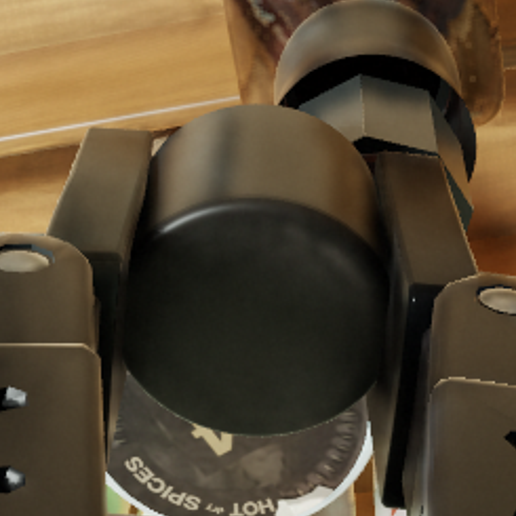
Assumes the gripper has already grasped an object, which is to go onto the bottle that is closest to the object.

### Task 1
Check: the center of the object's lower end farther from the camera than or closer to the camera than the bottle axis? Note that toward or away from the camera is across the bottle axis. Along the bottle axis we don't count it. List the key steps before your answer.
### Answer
Leading end at (258, 212), bottle at (376, 222)
Gap along the axis ≈ 7.3 mm
Pushed straight on, it lands at (260, 178)
Its miss has a component of 45.0 px closer to the camera
Scale that way ≈ 7.82 px/mm
Offset = 45.0 / 7.82 = 5.8 mm
Final answer: Closer
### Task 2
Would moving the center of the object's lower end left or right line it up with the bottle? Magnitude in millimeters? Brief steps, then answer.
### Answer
Leading end at (258, 212), bottle at (376, 222)
Gap along the axis ≈ 7.3 mm
Pushed straight on, it lands at (260, 178)
Its miss has a component of 115.5 px left
Scale that way ≈ 8.94 px/mm
Offset = 115.5 / 8.94 = 12.9 mm
Final answer: 12.9 mm right
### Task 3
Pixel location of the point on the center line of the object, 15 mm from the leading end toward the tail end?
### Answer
(255, 292)
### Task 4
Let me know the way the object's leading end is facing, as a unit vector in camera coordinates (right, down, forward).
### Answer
[0.00, -0.38, 0.93]
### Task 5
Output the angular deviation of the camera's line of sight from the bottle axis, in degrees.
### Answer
31
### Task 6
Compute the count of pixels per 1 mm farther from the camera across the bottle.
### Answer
7.7
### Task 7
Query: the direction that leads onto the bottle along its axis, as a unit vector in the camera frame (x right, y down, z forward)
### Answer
[0.01, -0.37, 0.93]
